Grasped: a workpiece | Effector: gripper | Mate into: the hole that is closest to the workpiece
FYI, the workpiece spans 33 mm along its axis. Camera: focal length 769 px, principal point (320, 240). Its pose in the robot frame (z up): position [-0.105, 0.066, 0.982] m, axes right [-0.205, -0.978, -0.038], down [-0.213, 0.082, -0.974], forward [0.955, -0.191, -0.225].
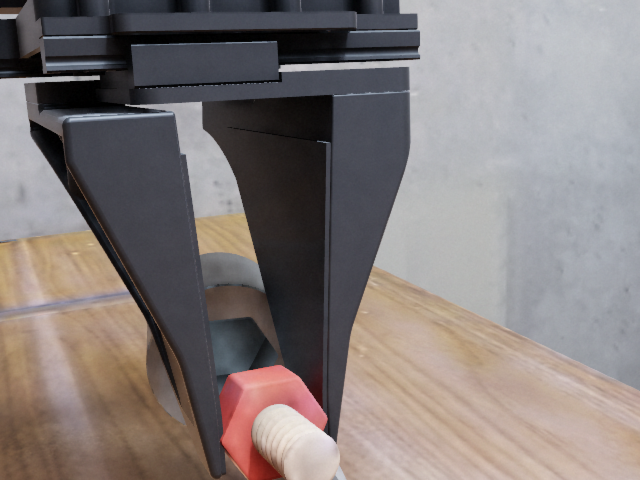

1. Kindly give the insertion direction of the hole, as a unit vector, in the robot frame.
[1.00, 0.00, 0.00]
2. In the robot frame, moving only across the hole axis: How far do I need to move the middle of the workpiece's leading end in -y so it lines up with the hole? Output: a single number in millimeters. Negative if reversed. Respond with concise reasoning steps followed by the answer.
Move right ≈ -3.6 mm, along [0.00, -0.98, 0.18]
Move away from the camera ≈ -2.0 mm, along [0.00, -0.18, -0.98]
y: -3.6 × -0.98 + -2.0 × -0.18 = 3.9 mm
Answer: -3.9
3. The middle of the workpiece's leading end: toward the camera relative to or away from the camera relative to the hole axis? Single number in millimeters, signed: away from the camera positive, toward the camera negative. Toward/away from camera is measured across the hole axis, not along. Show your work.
Leading end at (257, 414), hole at (228, 361)
Gap along the axis ≈ 31.6 mm
Pushed straight in, it lands at (242, 364)
Its miss has a component of 6.8 px away from the camera
Scale that way ≈ 3.46 px/mm
Offset = 6.8 / 3.46 = 2.0 mm
Answer: 2.0
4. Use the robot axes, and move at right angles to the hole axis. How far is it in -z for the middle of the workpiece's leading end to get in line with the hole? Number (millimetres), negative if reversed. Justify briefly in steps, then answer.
Move right ≈ -3.6 mm, along [0.00, -0.98, 0.18]
Move away from the camera ≈ -2.0 mm, along [0.00, -0.18, -0.98]
z: -3.6 × 0.18 + -2.0 × -0.98 = 1.3 mm
Answer: -1.3
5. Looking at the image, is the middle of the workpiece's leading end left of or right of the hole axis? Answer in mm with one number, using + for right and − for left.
3.6
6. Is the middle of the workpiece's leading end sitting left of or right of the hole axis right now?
right
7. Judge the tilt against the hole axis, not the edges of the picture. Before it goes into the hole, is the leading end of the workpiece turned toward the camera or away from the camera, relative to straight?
away
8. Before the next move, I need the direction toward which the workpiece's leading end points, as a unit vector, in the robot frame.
[0.97, 0.21, -0.11]
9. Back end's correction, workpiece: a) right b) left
b
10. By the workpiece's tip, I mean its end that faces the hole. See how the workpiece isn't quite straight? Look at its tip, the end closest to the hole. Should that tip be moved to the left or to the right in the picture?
Right
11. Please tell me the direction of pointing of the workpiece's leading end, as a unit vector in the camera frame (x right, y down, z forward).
[-0.40, -0.08, 0.91]
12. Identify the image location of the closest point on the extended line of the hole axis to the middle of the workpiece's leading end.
(240, 411)
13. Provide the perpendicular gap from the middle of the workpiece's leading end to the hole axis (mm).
4.1 mm
